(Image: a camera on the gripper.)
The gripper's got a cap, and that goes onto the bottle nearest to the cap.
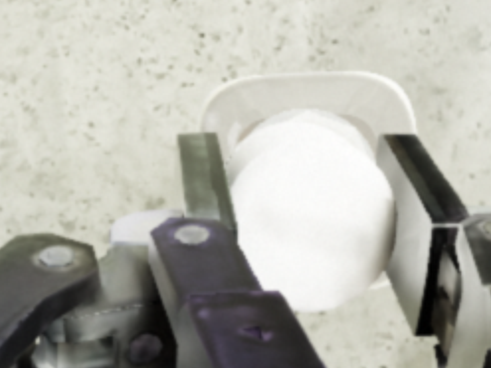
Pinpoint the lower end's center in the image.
(293, 202)

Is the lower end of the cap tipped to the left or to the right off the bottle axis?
Left

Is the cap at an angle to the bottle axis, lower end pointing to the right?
No

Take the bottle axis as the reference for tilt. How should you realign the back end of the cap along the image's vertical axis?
Tilt it up

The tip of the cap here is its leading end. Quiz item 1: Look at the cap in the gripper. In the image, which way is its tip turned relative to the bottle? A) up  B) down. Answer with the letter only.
A

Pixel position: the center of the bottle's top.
(310, 177)

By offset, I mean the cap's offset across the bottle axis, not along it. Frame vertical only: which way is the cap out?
Toward the bottom

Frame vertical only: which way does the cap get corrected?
Toward the top

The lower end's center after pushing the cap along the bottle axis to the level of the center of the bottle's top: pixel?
(294, 202)

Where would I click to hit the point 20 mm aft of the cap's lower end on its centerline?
(310, 223)

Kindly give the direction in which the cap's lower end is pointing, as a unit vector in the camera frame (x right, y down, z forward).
[0.01, -0.01, 1.00]

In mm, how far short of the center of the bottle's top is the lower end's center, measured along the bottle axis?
Unclear from nearly end-on: about 0 to 17 mm. A side view would help.

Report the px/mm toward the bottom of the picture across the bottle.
5.0

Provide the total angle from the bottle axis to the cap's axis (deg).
13°
